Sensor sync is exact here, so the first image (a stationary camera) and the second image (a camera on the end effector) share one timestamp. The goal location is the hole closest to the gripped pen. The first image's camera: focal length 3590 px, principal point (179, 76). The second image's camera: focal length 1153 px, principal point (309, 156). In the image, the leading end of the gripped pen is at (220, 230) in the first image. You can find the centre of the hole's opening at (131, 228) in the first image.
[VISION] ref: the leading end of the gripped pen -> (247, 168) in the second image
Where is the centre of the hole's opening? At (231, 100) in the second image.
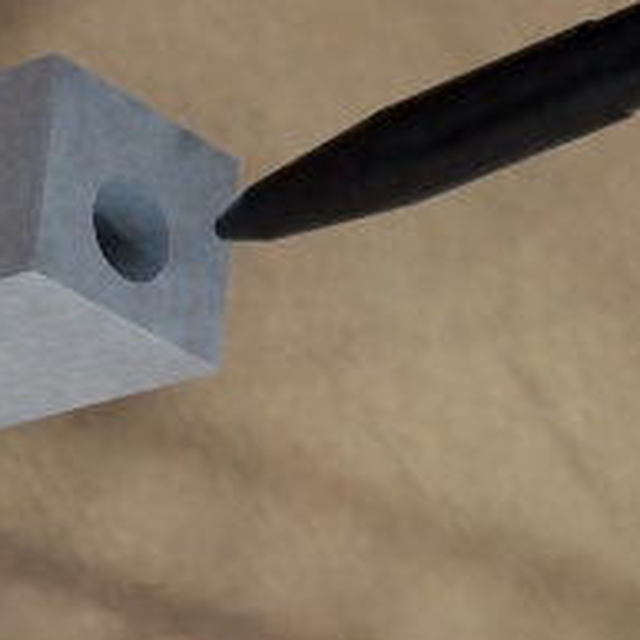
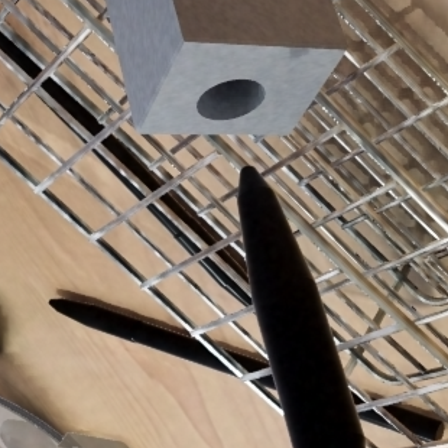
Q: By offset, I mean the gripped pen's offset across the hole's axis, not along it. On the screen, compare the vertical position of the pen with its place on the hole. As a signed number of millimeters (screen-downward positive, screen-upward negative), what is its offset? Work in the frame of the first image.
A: +2.3 mm

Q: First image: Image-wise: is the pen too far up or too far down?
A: Too far down

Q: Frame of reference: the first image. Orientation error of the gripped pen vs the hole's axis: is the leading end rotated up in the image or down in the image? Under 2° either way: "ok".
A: down

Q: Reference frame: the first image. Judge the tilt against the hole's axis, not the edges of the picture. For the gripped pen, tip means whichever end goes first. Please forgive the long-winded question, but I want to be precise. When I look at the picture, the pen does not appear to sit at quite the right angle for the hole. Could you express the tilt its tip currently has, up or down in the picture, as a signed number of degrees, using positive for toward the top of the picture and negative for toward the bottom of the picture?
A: -5°
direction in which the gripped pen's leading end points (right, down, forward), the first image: [-0.72, 0.33, 0.61]
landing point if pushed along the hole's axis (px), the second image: (230, 109)
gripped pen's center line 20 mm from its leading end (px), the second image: (284, 295)
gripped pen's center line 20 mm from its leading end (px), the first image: (401, 155)
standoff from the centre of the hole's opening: 9.7 mm
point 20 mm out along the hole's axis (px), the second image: (267, 226)
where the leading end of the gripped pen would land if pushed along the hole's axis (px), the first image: (135, 255)
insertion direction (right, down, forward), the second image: [-0.26, -0.83, 0.49]

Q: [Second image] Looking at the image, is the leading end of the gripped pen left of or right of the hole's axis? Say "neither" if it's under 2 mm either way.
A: neither

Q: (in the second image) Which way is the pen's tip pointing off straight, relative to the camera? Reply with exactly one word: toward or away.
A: away

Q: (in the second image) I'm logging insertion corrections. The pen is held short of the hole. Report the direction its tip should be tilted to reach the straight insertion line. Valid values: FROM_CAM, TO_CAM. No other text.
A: TO_CAM
